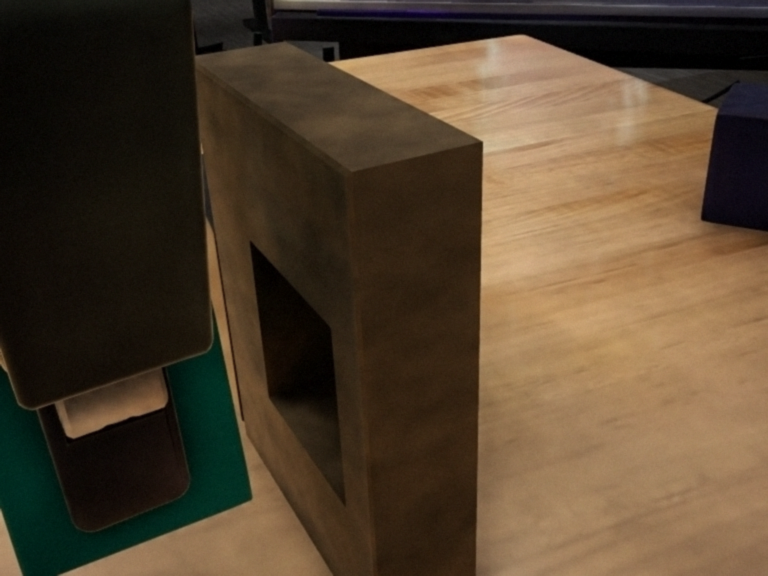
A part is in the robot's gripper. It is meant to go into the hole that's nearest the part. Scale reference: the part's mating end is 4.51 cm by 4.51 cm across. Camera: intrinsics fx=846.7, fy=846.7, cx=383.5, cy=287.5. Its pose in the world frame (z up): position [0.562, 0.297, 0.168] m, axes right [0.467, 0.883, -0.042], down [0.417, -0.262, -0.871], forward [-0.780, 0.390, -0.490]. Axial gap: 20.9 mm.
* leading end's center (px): [201, 365]
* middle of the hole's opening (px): [295, 368]
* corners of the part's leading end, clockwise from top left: [155, 245], [211, 293], [254, 501], [194, 418]
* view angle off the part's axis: 79 degrees
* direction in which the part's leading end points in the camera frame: [0.88, -0.26, 0.40]
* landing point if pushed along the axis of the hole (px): [291, 337]
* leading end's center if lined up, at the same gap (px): [207, 396]
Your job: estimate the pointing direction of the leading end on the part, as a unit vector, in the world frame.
[-0.01, 1.00, -0.01]
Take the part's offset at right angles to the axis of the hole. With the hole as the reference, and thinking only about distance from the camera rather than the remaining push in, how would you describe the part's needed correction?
Further from the camera
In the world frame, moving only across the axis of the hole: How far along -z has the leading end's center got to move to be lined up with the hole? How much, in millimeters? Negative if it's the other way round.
8.2
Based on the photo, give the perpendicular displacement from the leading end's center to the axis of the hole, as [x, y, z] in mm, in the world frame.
[0.2, 0.0, -8.2]
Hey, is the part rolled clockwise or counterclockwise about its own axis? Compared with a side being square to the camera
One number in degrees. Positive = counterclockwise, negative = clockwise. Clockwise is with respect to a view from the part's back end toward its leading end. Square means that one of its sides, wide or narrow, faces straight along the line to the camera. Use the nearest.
-23
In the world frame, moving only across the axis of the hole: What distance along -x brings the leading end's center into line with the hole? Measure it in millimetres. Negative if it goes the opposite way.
-0.2
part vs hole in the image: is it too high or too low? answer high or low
high
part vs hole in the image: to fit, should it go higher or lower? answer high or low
low
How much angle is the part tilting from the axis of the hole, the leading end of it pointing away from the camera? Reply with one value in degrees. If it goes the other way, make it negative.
1
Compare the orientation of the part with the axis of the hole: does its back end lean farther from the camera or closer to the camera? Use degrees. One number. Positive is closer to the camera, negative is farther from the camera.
1
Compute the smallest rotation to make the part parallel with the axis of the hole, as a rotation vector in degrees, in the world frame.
[0, 0, -1]
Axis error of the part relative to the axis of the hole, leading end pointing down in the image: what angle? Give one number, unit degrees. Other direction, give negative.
0
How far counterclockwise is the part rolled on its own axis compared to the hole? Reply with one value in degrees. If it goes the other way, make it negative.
11
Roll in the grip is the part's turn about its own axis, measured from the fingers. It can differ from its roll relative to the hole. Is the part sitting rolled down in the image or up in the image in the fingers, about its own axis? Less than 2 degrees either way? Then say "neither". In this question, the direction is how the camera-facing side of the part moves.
up
